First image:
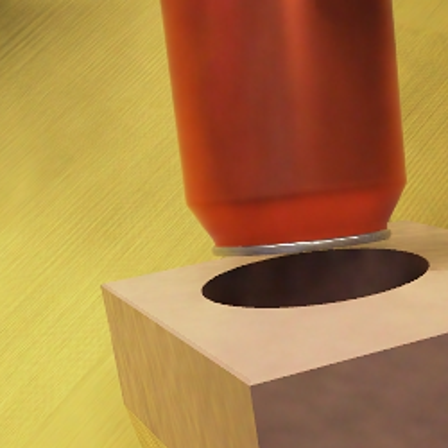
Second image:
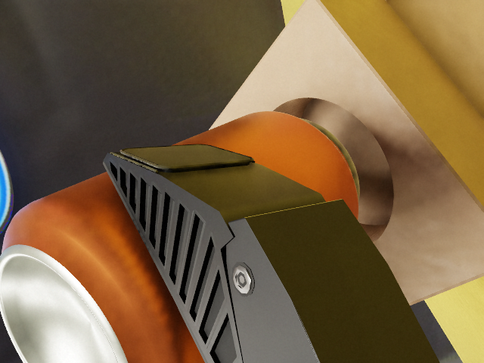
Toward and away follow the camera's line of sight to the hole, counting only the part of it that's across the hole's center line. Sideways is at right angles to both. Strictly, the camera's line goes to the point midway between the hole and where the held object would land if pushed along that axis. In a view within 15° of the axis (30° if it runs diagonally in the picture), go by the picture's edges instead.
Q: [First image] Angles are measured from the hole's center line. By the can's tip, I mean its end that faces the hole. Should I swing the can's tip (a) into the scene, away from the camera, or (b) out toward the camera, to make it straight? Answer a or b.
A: a
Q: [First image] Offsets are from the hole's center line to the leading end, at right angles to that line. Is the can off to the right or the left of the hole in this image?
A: The left
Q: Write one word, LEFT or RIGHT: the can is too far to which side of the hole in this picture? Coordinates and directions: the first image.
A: LEFT
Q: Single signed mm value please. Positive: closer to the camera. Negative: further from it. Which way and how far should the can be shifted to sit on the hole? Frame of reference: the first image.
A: -1.6
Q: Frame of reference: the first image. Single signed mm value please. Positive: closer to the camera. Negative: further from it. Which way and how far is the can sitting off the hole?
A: 1.6
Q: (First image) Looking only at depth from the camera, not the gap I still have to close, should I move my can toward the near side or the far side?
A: Toward the far side.
